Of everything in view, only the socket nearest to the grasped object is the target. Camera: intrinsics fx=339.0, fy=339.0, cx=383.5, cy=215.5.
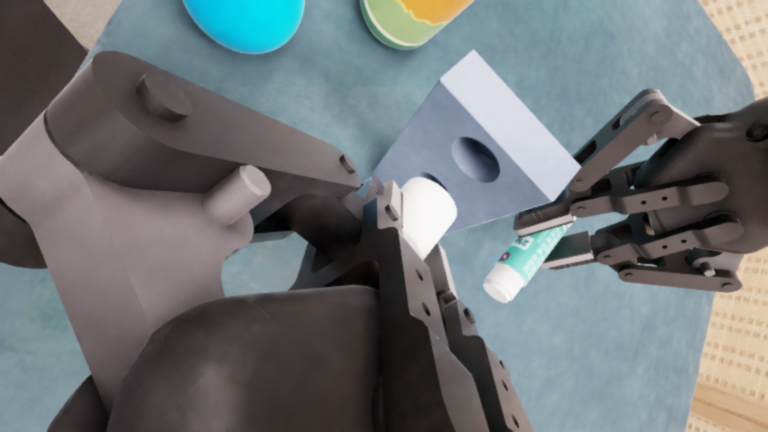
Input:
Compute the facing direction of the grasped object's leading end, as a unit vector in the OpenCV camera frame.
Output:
[0.60, -0.65, 0.46]
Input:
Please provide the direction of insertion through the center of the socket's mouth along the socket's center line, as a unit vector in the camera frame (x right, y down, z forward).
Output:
[0.68, -0.67, 0.31]
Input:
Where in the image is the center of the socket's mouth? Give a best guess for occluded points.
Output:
[474, 160]
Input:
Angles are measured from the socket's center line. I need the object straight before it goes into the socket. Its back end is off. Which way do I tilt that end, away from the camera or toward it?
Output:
Away from the camera.
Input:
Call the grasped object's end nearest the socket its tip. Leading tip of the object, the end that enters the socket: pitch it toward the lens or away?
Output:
Toward the lens
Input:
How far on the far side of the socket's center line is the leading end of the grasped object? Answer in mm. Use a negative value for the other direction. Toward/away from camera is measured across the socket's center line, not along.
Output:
-4
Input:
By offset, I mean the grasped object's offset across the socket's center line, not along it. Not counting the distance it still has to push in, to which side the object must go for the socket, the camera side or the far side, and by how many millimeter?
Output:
To the far side, 4 mm.
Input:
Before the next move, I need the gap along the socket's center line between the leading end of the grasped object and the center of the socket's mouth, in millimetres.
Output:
32
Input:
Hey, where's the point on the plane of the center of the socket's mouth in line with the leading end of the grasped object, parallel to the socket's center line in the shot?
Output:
[475, 154]
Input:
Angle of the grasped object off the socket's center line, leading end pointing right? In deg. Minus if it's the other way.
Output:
-2.9
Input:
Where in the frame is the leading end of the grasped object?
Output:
[430, 201]
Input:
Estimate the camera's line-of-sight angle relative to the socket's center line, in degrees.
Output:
55.1
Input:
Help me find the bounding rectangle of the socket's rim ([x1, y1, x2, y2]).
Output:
[451, 136, 499, 182]
